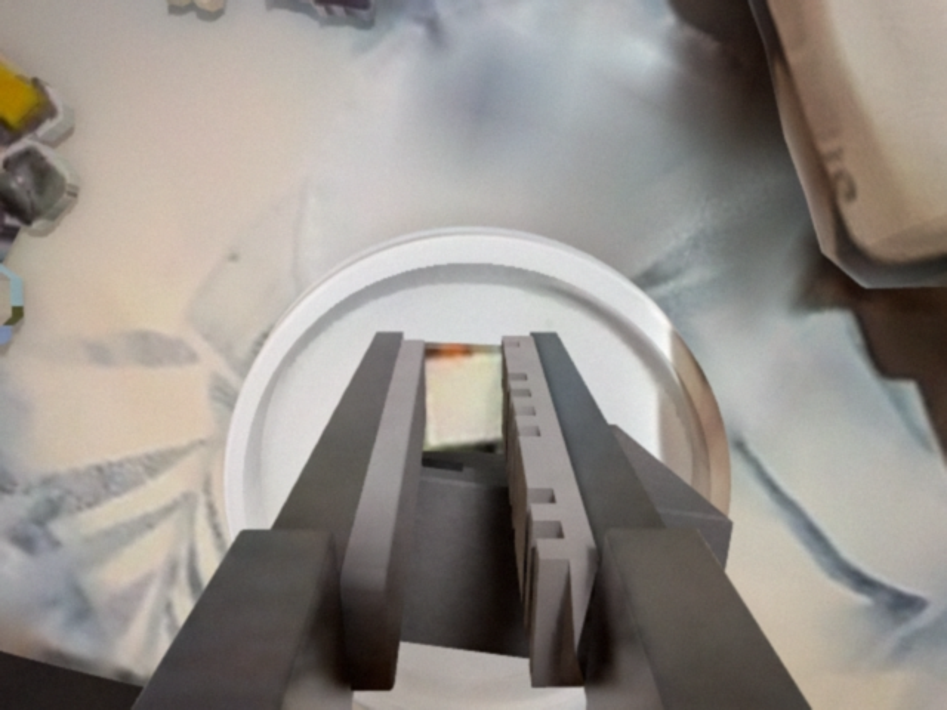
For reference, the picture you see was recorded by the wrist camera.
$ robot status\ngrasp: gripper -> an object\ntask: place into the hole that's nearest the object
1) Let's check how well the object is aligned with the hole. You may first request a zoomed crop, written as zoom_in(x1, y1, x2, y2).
zoom_in(320, 290, 660, 630)
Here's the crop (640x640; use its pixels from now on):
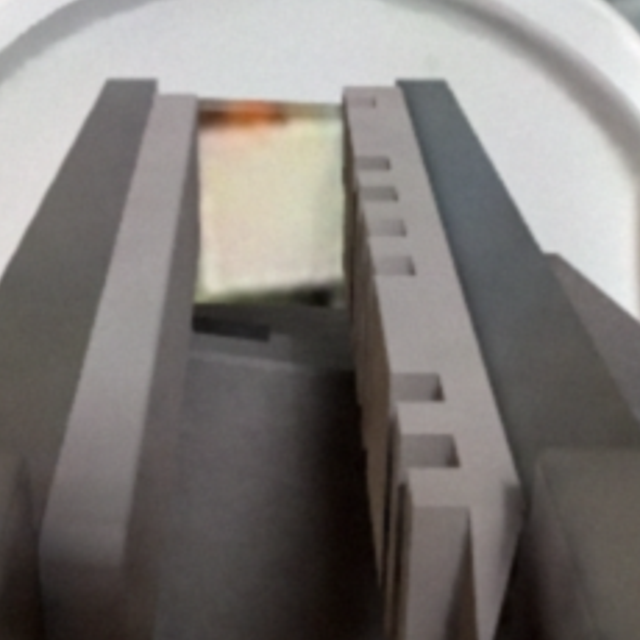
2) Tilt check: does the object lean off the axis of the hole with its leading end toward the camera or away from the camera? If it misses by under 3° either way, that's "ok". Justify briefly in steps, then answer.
If it were straight, the object would be seen about 77° from end-on
It's seen about 68° from end-on
Its tail end leans 77 - 68 = 9° toward the camera, so its leading end points away from the camera
=> away
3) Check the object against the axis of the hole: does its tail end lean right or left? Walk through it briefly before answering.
Leading end at (271, 294)
10 mm back along its center line: (277, 164)
If it were straight, that would be at (289, 161)
The difference has a component of 12.1 px left
At about 13.79 px/mm, that's 12.1 / 13.79 = 0.9 mm
Its tail end leans asin(0.9 / 10) = 5° that way, so its leading end points right
=> left
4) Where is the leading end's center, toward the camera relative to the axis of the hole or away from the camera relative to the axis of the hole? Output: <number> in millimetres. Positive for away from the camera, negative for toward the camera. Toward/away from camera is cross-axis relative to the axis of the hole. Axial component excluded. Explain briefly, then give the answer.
Leading end at (271, 294), hole at (188, 323)
Gap along the axis ≈ 3.6 mm
Pushed straight in, it lands at (264, 342)
Its miss has a component of 9.4 px toward the camera
Scale that way ≈ 3.52 px/mm
Offset = 9.4 / 3.52 = 2.7 mm
=> -2.7
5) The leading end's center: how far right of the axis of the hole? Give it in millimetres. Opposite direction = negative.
+5.9
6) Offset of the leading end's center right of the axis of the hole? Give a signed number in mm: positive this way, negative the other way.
+5.9
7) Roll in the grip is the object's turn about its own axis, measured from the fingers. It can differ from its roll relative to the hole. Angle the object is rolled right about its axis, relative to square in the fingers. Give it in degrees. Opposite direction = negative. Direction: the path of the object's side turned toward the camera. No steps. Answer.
0
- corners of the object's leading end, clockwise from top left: (193, 281), (348, 287), (352, 308), (190, 302)
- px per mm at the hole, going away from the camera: 3.4
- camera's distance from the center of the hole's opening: 8.8 cm
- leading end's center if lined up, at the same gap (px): (194, 276)
